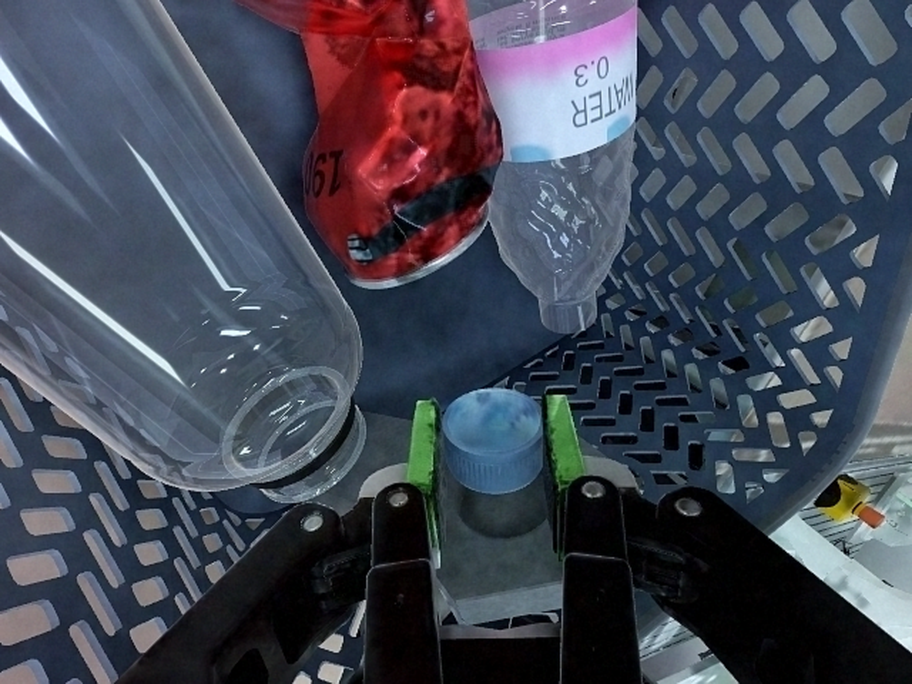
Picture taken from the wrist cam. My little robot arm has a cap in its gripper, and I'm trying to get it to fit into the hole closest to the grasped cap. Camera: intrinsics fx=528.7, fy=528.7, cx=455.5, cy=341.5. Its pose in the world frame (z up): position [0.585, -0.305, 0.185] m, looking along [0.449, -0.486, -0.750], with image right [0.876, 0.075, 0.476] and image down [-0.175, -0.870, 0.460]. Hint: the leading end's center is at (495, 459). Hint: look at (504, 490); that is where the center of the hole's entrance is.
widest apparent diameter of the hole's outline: 104 px
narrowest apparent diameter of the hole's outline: 88 px
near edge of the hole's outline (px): (517, 536)
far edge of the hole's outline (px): (493, 451)
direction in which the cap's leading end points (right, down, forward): [0.07, 0.84, 0.54]
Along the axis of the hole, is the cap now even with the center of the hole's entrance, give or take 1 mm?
no
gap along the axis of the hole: 19.8 mm
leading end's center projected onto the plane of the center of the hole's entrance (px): (505, 496)
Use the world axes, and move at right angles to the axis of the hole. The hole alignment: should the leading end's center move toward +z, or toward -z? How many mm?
-z, 2.2 mm
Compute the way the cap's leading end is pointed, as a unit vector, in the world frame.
[0.15, -0.99, 0.02]
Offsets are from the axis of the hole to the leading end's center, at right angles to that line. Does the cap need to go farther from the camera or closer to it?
Farther from the camera, by 2.4 mm.
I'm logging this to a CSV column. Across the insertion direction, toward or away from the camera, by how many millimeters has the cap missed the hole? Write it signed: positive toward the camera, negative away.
2.4
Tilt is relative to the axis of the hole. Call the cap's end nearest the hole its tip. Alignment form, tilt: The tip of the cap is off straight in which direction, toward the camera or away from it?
The tip is off straight by 5° toward the camera.
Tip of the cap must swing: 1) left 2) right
2
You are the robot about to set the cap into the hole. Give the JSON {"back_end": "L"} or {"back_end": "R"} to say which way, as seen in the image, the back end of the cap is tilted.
{"back_end": "R"}
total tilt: 11°
